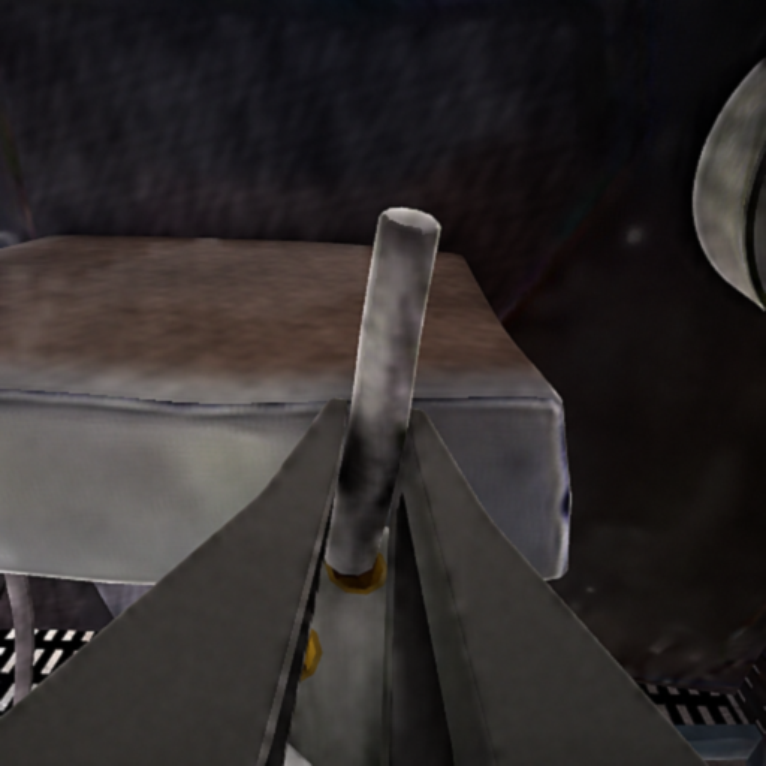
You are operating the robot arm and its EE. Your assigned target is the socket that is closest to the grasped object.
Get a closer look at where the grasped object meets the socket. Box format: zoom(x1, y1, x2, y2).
zoom(220, 420, 510, 710)
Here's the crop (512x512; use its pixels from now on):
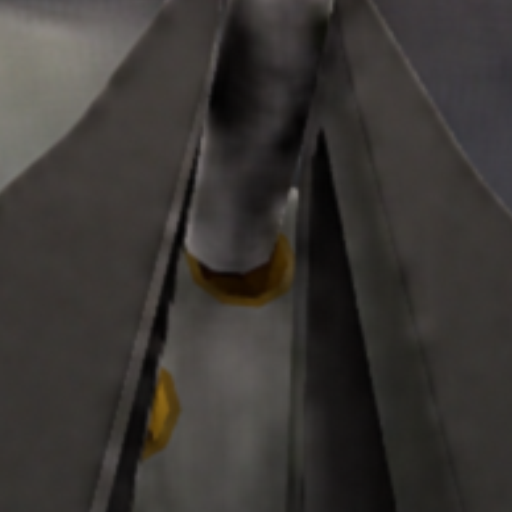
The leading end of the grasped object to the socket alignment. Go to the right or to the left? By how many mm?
2.3 mm right
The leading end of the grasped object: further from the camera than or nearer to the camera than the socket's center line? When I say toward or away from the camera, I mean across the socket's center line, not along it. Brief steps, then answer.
Leading end at [228, 236], socket at [241, 258]
Gap along the axis ≈ 15.4 mm
Pushed straight in, it lands at [213, 305]
Its miss has a component of 52.1 px nearer to the camera
Scale that way ≈ 6.72 px/mm
Offset = 52.1 / 6.72 = 7.8 mm
Answer: nearer
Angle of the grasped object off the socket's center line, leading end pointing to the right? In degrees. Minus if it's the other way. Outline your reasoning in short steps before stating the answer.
Leading end at [228, 236]
30 mm back along its center line: [264, 60]
If it were straight, that would be at [266, 61]
The difference has a component of 2.5 px to the left
At about 9.83 px/mm, that's 2.5 / 9.83 = 0.3 mm
Its rear end leans asin(0.3 / 30) = 1° that way, so its leading end points to the right
Answer: 1
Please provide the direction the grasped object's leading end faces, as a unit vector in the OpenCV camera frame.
[-0.16, 0.79, 0.60]
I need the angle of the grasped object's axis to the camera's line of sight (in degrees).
35
